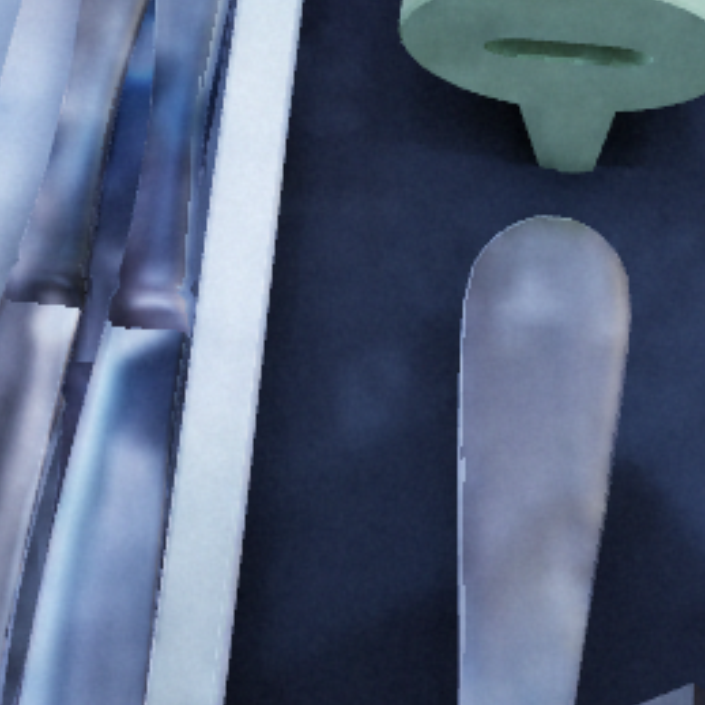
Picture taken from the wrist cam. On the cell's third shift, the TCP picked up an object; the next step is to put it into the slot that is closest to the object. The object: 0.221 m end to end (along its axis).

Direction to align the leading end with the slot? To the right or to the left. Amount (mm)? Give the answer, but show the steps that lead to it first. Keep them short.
Leading end at (554, 217), slot at (568, 53)
Gap along the axis ≈ 22.8 mm
Pushed straight in, it lands at (568, 57)
Its miss has a component of 0.8 px to the right
Scale that way ≈ 7.35 px/mm
Offset = 0.8 / 7.35 = 0.1 mm
Answer: 0.1 mm left
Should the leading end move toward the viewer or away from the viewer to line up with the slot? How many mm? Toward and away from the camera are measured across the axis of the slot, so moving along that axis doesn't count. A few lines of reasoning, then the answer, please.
Leading end at (554, 217), slot at (568, 53)
Gap along the axis ≈ 22.8 mm
Pushed straight in, it lands at (568, 57)
Its miss has a component of 4.3 px away from the viewer
Scale that way ≈ 2.79 px/mm
Offset = 4.3 / 2.79 = 1.5 mm
Answer: 1.5 mm toward
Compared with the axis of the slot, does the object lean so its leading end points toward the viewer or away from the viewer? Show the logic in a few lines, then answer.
If it were straight, the object would be seen about 74° from end-on
It's seen about 68° from end-on
Its back end leans 74 - 68 = 6° toward the viewer, so its leading end points away from the viewer
Answer: away
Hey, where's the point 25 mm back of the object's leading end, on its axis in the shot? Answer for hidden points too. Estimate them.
(539, 406)
